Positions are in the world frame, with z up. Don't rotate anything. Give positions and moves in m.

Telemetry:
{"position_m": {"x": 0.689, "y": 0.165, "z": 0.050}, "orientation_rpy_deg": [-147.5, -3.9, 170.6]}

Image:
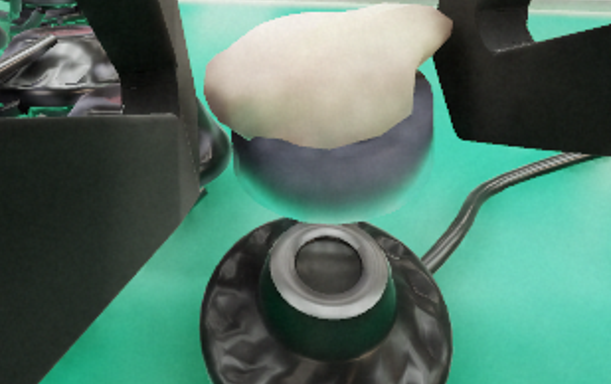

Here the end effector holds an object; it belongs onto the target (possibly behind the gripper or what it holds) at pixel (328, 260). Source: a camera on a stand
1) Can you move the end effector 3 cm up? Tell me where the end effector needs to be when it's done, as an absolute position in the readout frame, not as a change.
{"x": 0.689, "y": 0.165, "z": 0.080}
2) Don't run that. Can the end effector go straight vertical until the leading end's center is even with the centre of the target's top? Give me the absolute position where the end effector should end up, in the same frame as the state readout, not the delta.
{"x": 0.689, "y": 0.165, "z": 0.027}
